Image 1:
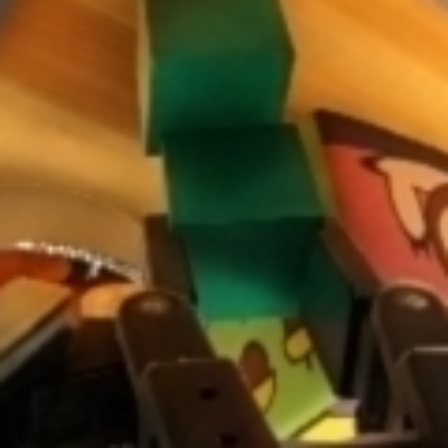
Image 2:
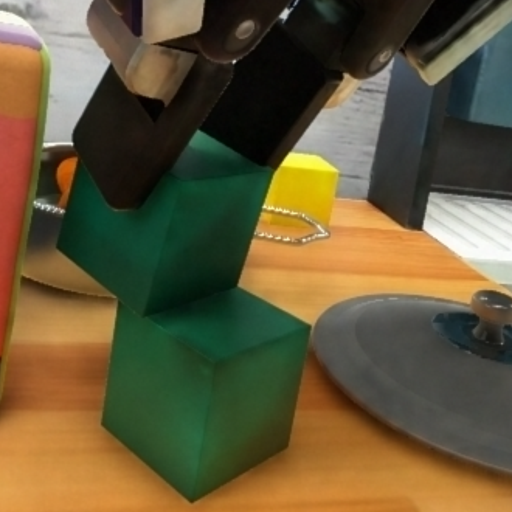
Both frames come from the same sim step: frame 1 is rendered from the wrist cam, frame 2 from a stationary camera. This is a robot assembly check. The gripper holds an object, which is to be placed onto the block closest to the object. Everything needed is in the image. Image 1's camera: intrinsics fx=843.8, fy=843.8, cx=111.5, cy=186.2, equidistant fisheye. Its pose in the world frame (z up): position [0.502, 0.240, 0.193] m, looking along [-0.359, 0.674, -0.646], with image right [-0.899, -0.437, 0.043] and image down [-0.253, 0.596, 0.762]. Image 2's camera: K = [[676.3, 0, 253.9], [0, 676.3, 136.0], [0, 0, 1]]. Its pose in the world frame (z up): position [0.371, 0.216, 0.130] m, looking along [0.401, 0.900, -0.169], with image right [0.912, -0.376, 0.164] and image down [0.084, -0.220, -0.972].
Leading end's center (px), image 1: [228, 177]
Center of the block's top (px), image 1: [217, 108]
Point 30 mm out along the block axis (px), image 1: [238, 223]
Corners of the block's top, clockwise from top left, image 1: [149, 55], [298, 54], [276, 155], [144, 158]
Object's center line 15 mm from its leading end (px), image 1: [237, 224]
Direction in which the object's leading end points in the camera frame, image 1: [-0.03, -0.65, 0.76]
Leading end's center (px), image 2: [148, 268]
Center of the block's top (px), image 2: [216, 311]
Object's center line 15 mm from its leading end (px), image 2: [165, 207]
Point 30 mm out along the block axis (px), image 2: [239, 173]
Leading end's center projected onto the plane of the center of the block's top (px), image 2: [146, 281]
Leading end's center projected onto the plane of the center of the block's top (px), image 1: [226, 167]
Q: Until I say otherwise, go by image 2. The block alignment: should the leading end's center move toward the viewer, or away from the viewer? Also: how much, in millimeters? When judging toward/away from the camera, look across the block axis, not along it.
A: 10.3 mm toward
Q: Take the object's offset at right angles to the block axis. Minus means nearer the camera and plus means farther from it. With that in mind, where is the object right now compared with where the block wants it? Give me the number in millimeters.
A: +10.3 mm
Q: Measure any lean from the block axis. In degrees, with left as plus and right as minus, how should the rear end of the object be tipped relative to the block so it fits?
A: +7°
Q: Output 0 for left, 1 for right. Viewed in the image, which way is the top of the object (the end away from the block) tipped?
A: 1
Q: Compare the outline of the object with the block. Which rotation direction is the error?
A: Counterclockwise
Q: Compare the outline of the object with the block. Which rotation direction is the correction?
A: Clockwise
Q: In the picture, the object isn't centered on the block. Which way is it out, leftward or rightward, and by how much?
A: Leftward, 15.8 mm
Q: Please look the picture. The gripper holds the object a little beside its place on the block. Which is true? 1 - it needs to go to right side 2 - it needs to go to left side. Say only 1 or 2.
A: 1
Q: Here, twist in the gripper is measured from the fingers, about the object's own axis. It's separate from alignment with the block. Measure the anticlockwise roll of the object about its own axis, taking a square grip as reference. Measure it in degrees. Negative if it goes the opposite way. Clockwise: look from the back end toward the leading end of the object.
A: +5
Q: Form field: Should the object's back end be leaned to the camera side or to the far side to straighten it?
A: The back end should be leaned 6° to the far side.
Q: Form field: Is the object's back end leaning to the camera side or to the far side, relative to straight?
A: The back end leans 6° to the camera side.
